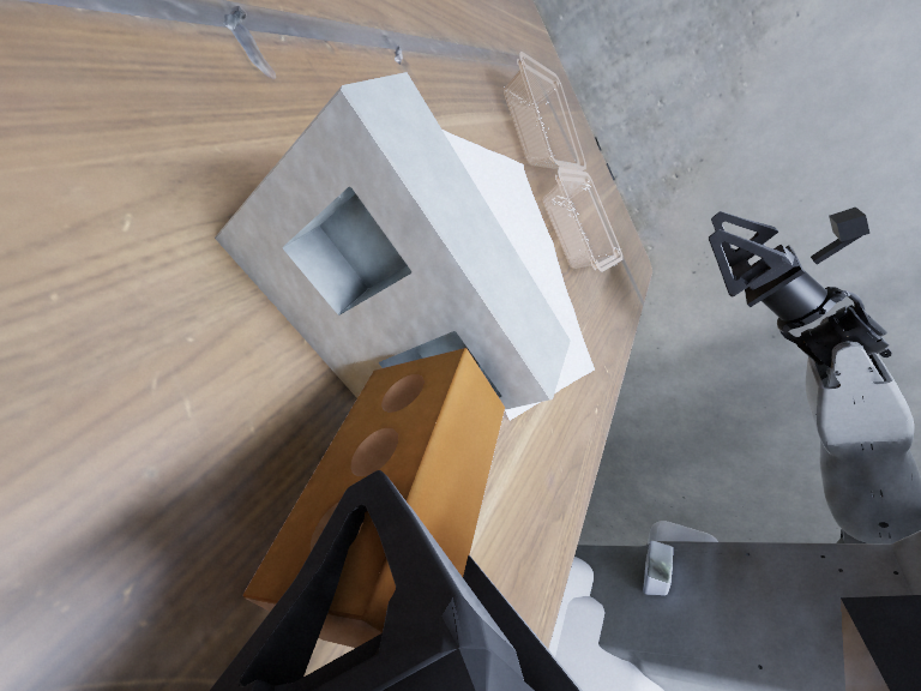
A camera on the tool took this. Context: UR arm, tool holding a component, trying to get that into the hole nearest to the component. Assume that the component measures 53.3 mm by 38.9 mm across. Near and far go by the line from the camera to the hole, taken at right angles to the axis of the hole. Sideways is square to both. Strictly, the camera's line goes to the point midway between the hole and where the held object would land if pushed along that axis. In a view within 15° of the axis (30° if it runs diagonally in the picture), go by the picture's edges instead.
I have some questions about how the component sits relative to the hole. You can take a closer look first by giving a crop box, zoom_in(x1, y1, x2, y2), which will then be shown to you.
zoom_in(190, 161, 720, 691)
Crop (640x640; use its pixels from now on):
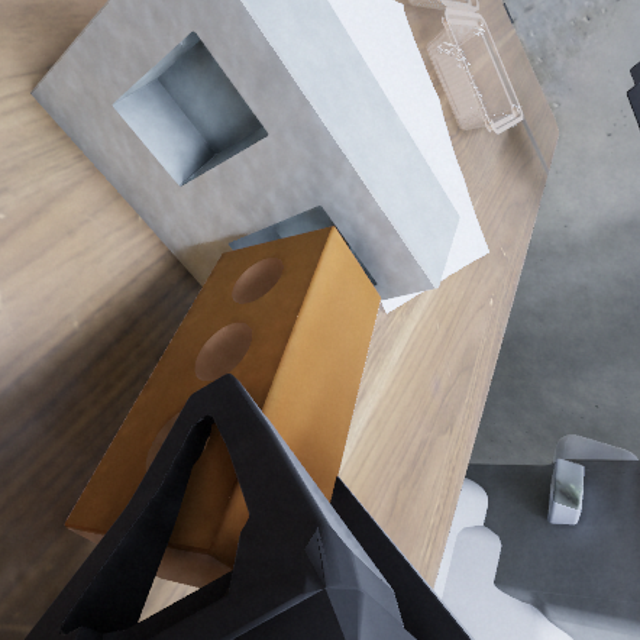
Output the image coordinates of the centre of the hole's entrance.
[299, 263]
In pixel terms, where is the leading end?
[300, 273]
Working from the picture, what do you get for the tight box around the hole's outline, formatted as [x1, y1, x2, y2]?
[227, 204, 378, 309]
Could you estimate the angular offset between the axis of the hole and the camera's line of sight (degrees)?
50 deg
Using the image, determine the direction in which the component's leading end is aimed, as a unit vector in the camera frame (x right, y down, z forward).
[0.26, -0.67, 0.70]
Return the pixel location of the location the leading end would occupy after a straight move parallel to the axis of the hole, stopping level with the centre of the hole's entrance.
[307, 262]
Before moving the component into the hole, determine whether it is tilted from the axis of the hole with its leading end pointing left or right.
Left
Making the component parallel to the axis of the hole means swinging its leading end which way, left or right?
Right
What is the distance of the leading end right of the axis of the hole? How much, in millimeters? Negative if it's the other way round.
2.8
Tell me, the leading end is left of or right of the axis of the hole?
Right
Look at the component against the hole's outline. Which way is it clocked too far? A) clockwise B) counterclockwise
A
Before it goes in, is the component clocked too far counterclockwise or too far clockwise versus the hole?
clockwise
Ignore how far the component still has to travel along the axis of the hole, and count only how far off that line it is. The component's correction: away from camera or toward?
Away from the camera.
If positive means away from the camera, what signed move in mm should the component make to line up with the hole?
+3.1 mm
